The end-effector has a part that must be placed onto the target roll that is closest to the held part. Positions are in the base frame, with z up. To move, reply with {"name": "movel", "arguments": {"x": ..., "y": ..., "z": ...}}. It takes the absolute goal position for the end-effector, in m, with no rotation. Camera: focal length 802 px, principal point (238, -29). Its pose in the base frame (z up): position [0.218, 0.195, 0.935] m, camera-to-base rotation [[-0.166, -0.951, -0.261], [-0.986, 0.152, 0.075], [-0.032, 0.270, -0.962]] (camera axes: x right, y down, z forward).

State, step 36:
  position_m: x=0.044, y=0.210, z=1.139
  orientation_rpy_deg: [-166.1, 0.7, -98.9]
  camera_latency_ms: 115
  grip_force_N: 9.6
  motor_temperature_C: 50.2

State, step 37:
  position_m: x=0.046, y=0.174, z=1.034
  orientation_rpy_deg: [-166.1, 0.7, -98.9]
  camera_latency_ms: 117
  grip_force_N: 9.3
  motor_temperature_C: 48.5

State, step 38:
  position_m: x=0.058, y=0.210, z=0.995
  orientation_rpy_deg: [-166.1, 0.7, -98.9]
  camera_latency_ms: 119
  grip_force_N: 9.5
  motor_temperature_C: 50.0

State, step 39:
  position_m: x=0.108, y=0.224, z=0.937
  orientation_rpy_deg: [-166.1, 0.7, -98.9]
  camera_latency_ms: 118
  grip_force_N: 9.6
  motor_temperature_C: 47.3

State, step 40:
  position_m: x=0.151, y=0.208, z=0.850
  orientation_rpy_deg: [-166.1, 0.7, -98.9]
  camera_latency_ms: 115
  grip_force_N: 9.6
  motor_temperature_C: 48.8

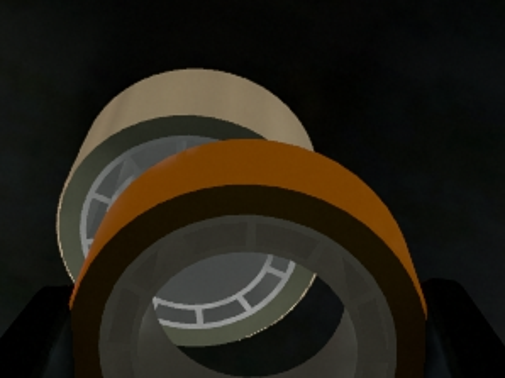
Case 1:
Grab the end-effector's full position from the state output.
x=0.151, y=0.208, z=0.850

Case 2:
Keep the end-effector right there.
{"name": "movel", "arguments": {"x": 0.151, "y": 0.208, "z": 0.850}}

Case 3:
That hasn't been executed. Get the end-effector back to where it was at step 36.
{"name": "movel", "arguments": {"x": 0.044, "y": 0.210, "z": 1.139}}

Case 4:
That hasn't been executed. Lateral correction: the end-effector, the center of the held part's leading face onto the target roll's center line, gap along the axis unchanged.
{"name": "movel", "arguments": {"x": 0.148, "y": 0.218, "z": 0.850}}
